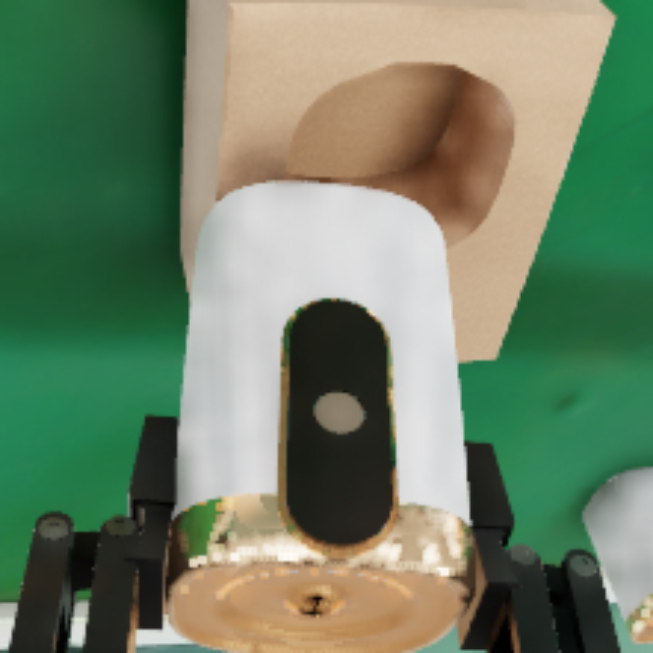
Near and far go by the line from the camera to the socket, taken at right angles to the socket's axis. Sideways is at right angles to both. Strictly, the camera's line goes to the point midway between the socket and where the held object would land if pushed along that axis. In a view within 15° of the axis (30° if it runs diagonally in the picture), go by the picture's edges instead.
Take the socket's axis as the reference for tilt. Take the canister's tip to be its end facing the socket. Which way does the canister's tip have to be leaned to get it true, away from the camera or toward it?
Away

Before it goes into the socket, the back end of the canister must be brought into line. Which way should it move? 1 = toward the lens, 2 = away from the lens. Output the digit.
1

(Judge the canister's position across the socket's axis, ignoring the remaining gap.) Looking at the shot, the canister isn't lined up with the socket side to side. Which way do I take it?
Right

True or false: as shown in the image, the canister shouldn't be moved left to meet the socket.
True

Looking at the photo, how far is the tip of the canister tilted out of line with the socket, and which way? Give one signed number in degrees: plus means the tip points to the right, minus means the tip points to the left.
14°

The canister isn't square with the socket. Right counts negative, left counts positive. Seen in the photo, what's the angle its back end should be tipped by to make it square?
-14°
